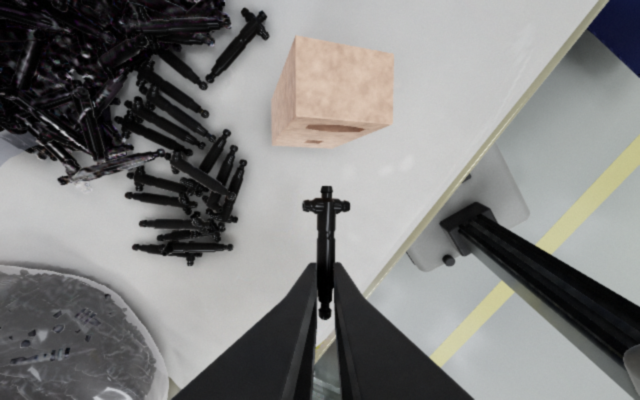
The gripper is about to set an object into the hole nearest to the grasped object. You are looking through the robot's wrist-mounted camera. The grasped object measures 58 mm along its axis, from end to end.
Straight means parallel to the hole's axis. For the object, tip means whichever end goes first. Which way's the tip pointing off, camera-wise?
Away from the camera.
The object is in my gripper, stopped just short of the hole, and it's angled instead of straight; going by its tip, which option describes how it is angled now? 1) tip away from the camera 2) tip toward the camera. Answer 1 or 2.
1
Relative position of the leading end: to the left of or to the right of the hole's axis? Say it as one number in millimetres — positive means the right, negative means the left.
-3.7
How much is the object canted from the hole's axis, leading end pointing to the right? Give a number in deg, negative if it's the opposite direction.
1
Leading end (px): (326, 186)
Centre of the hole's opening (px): (335, 128)
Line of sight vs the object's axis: 86°
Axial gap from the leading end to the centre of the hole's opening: 25.2 mm
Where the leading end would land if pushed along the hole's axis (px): (327, 128)
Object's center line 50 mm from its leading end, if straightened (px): (326, 296)
